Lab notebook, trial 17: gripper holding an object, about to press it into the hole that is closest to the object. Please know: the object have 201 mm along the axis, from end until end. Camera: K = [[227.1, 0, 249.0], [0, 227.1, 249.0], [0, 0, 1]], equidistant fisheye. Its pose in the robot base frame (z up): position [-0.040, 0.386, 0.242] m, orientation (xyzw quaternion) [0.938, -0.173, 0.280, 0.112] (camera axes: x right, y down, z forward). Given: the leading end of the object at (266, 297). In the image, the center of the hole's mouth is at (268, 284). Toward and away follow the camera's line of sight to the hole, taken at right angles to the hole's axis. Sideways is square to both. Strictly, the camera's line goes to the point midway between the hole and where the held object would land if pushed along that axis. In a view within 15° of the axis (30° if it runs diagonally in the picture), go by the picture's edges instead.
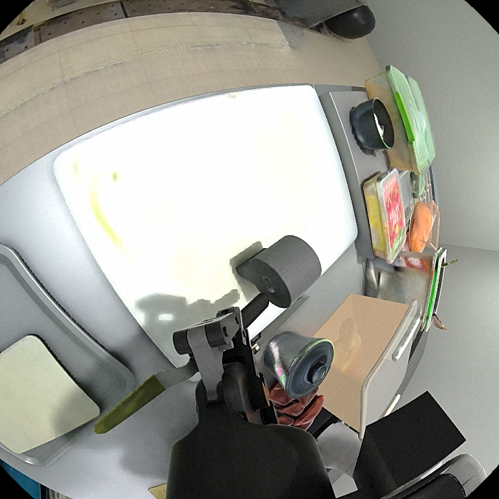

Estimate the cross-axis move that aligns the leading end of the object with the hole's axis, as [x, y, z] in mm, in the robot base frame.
[-1.6, 12.4, 2.9]

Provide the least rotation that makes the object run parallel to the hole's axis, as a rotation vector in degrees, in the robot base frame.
[2, -15, 6]

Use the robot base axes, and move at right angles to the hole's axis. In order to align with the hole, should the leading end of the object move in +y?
yes

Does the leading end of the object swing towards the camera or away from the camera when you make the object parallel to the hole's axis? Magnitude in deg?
towards, 15°

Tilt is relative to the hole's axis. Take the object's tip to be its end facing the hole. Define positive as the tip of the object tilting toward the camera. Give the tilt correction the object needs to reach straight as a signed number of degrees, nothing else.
15

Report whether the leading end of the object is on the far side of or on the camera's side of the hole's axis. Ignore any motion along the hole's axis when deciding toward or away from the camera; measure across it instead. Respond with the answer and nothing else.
far side

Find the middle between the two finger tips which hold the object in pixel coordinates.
(233, 325)

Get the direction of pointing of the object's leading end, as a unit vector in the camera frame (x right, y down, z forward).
[0.60, -0.43, 0.67]

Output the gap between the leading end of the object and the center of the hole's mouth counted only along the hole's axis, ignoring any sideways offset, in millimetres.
6.3 mm

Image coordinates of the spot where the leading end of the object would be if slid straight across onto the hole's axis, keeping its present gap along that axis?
(263, 288)

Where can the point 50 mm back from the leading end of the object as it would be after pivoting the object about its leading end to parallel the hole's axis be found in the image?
(228, 327)
